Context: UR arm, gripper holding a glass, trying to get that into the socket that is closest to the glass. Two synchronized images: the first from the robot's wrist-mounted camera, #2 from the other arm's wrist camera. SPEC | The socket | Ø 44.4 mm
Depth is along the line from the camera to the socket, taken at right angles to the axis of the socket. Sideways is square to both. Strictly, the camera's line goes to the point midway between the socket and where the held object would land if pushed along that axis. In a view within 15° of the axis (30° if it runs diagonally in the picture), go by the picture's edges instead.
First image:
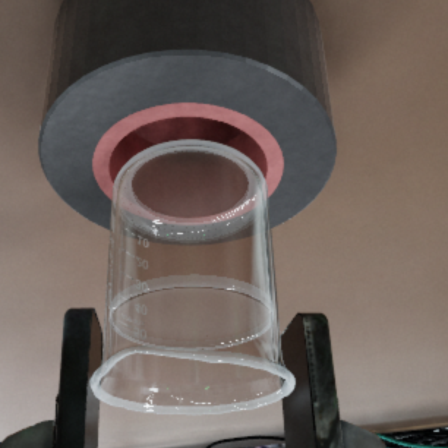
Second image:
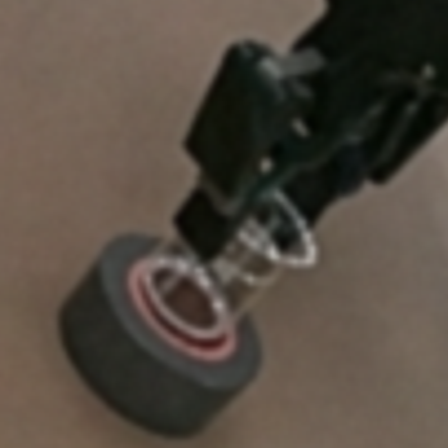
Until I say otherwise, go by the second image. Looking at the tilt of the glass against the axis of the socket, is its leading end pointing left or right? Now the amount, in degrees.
1 degree left

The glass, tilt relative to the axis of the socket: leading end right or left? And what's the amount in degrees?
1 degree left

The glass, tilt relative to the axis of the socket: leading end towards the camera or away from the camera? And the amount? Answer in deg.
1 degree away

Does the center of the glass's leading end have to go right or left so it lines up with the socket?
Right

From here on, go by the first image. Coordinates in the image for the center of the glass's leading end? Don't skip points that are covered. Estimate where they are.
(190, 185)

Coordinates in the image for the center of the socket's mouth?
(188, 174)

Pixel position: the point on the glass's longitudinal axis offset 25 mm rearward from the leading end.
(191, 262)

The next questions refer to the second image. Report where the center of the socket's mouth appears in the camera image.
(183, 307)

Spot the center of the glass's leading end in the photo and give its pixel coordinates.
(182, 300)

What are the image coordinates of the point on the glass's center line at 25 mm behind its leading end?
(214, 265)

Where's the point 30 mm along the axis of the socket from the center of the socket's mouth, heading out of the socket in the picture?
(220, 263)

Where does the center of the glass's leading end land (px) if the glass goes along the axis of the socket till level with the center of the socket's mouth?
(180, 304)

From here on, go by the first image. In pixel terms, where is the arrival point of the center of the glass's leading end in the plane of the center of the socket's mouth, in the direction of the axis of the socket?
(190, 178)

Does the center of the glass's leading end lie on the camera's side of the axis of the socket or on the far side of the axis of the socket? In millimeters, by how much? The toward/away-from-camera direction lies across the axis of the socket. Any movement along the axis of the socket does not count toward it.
2 mm to the far side

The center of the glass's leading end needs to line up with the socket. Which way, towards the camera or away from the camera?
Towards
